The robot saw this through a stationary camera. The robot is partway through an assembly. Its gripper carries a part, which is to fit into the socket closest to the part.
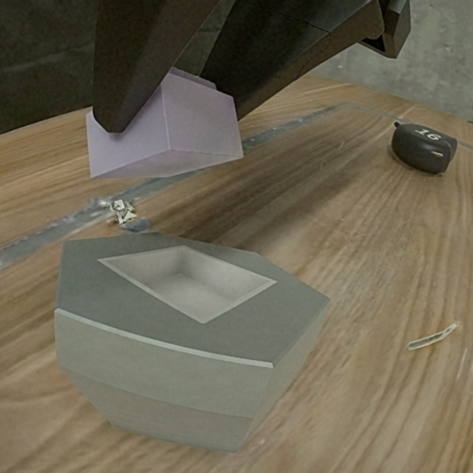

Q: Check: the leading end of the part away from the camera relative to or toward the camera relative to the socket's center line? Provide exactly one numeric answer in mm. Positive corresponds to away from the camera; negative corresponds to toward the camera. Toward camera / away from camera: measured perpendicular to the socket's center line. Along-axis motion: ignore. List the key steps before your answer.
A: Leading end at (168, 167), socket at (190, 273)
Gap along the axis ≈ 28.0 mm
Pushed straight in, it lands at (153, 261)
Its miss has a component of 5.9 px away from the camera
Scale that way ≈ 1.24 px/mm
Offset = 5.9 / 1.24 = 4.8 mm
Final answer: +4.8
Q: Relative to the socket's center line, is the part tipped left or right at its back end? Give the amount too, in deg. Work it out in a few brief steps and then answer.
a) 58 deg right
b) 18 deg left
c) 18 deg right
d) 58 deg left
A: Leading end at (168, 167)
20 mm back along its center line: (159, 101)
If it were straight, that would be at (180, 98)
The difference has a component of 21.6 px left
At about 3.44 px/mm, that's 21.6 / 3.44 = 6.3 mm
Its back end leans asin(6.3 / 20) = 18° that way, so its leading end points right
Final answer: b
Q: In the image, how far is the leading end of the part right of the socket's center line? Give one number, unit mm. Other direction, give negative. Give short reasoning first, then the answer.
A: Leading end at (168, 167), socket at (190, 273)
Gap along the axis ≈ 28.0 mm
Pushed straight in, it lands at (153, 261)
Its miss has a component of 38.8 px left
Scale that way ≈ 3.46 px/mm
Offset = 38.8 / 3.46 = 11.2 mm
Final answer: -11.2
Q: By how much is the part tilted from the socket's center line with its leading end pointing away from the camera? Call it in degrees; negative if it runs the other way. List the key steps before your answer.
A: If it were straight, the part would be seen about 87° from end-on
It's seen about 99° from end-on
Its back end leans 99 - 87 = 12° away from the camera, so its leading end points toward the camera
Final answer: -12
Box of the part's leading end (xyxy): [90, 150, 244, 178]
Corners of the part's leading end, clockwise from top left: (90, 178), (169, 150), (244, 157), (167, 177)
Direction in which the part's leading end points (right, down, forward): [0.15, 0.99, -0.06]
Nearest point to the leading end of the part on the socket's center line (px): (208, 175)
